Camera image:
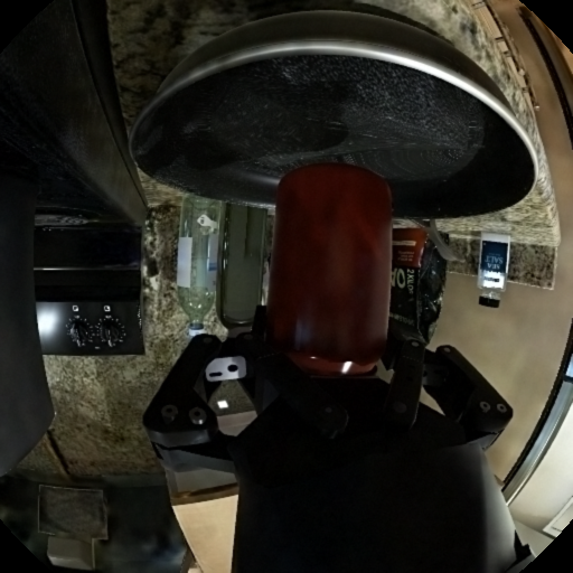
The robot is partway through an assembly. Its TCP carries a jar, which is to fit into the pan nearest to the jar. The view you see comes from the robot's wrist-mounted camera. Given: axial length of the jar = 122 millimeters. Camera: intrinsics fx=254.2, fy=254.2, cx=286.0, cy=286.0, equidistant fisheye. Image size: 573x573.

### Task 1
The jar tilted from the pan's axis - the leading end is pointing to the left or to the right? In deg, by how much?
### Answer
1° left

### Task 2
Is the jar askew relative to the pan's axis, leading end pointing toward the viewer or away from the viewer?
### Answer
away

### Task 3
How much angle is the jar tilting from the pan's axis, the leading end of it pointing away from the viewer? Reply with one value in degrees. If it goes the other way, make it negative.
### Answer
+11

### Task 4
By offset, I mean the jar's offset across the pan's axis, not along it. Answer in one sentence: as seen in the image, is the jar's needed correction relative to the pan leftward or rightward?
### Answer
Its needed correction is leftward.

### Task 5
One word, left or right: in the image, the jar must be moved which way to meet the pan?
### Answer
left

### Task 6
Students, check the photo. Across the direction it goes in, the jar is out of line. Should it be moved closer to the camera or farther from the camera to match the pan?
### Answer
Farther

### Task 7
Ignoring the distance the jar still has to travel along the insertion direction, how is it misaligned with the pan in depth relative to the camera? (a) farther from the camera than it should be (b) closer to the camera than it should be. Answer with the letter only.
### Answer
b

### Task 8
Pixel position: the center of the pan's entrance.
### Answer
(332, 186)

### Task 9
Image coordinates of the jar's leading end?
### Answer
(334, 187)

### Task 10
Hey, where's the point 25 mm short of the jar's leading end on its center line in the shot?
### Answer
(333, 224)

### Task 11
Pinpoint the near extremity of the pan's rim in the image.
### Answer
(333, 55)

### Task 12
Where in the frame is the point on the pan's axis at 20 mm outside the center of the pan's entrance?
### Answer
(330, 213)

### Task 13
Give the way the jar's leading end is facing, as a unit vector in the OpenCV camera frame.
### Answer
[0.08, -1.00, 0.05]

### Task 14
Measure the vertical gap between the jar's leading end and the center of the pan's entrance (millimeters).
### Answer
7

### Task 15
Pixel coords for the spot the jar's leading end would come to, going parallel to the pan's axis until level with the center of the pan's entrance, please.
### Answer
(334, 178)

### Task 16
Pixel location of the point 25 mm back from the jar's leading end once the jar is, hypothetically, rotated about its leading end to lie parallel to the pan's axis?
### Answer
(331, 225)
